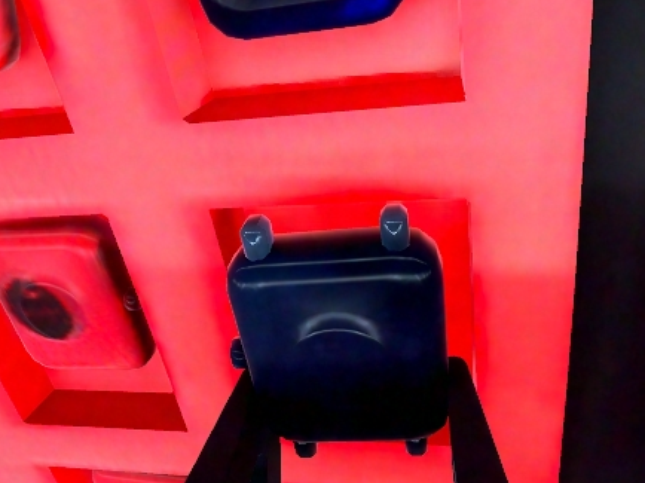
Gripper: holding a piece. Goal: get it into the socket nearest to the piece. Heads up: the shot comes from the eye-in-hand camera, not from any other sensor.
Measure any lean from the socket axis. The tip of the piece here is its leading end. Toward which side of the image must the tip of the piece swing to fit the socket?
Right

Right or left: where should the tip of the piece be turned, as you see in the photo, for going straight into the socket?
right

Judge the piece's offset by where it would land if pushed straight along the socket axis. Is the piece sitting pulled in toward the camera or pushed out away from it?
Pulled in toward the camera, 11.2 mm.

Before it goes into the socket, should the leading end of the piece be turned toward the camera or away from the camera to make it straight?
toward
